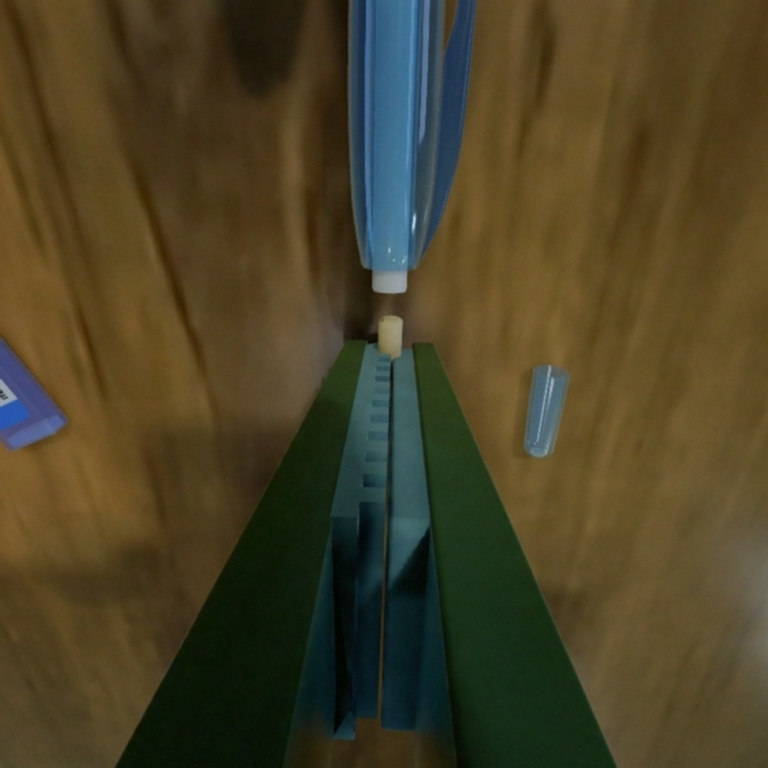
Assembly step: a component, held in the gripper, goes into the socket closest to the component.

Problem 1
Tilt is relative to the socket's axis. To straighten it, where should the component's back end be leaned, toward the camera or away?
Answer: It should be leaned toward the camera.
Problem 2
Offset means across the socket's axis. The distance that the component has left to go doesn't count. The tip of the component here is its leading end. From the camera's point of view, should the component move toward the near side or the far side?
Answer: Toward the near side.
